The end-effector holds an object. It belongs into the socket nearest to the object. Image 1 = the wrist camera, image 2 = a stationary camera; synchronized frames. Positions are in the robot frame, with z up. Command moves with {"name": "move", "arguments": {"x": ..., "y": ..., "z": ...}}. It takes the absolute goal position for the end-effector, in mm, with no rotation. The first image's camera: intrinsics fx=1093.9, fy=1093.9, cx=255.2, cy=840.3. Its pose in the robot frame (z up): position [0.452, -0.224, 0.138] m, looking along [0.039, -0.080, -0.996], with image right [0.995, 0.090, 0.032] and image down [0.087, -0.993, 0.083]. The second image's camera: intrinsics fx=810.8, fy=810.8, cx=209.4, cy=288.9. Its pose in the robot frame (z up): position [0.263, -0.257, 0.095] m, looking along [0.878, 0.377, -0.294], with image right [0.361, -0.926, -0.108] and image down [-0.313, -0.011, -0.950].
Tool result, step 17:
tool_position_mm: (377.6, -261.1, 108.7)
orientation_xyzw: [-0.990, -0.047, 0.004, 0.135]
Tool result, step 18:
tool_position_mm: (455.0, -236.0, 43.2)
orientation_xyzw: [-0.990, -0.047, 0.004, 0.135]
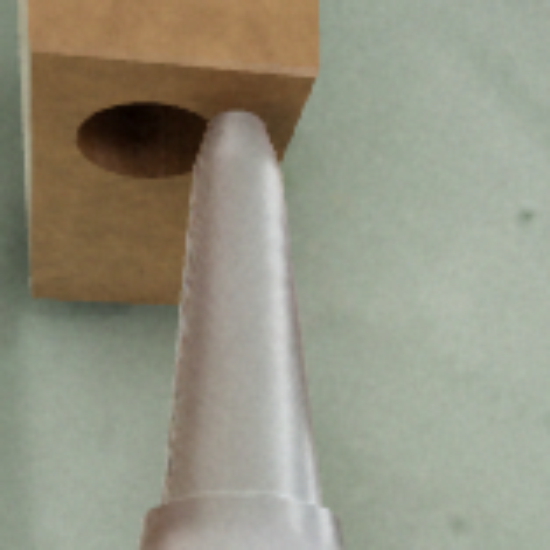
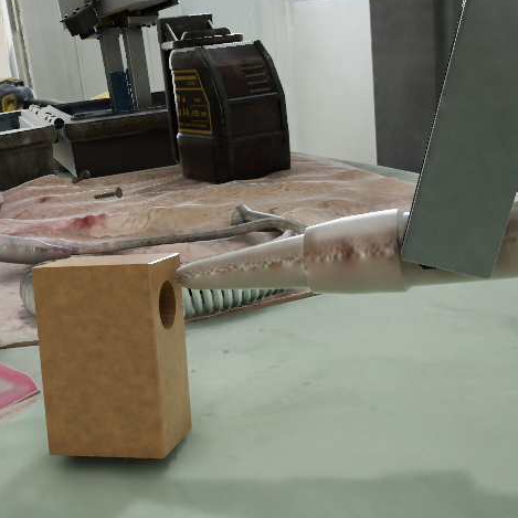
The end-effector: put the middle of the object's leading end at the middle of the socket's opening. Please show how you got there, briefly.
Now at (455.0, -236.0, 43.2)
Move by (-8.1, 0.5, -4.9)
x: 455.0 - 8.1 = 446.9
y: -236.0 + 0.5 = -235.5
z: 43.2 - 4.9 = 38.3
Final answer: {"name": "move", "arguments": {"x": 446.9, "y": -235.5, "z": 38.3}}

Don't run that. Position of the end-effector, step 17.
(377.6, -261.1, 108.7)

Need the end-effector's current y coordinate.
-236.0
